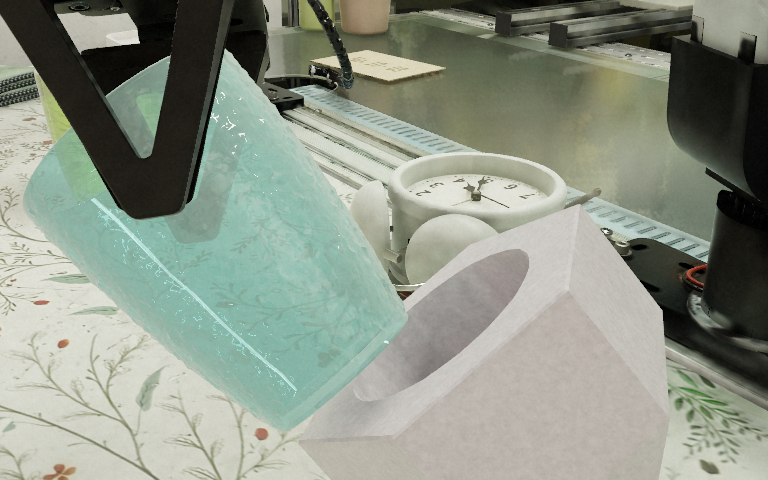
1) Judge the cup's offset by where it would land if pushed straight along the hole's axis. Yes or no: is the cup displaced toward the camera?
Yes
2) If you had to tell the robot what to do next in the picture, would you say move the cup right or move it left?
I'd say move it right.
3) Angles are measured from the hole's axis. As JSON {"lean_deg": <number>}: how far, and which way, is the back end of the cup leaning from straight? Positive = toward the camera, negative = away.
{"lean_deg": -10}
